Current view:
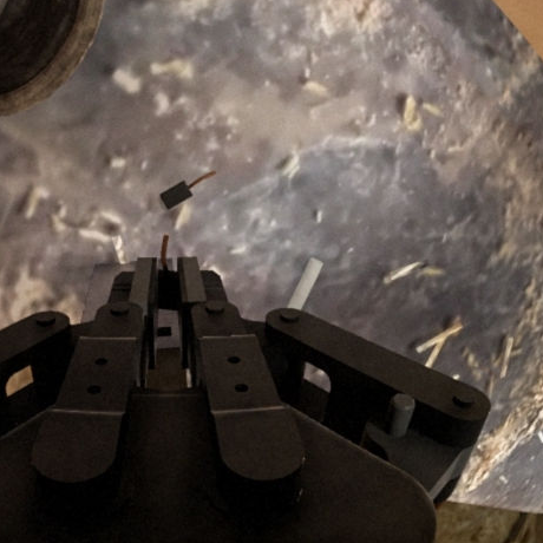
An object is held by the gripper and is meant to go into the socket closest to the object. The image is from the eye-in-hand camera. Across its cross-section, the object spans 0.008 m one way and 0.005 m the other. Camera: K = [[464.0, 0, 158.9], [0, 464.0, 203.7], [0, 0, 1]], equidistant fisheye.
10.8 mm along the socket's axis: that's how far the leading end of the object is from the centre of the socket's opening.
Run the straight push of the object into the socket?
No. Swing the object's tail end 3 degrees left and 8 degrees away from the camera, pivoting on its leading end. Twist it 15 degrees counterclockwise, as seen from its tail end. Shift the object 4 mm left. Then slide it straight in.
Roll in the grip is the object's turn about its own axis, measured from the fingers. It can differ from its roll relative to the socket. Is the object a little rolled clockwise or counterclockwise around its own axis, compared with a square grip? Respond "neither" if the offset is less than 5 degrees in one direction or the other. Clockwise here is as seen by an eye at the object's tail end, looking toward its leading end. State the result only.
Clockwise
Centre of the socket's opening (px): (158, 332)
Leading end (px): (167, 306)
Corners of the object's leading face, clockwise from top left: (158, 300), (179, 303), (177, 311), (155, 308)
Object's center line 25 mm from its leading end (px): (166, 245)
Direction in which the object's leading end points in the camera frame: [0.02, 0.91, 0.41]
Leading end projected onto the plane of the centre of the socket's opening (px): (169, 331)
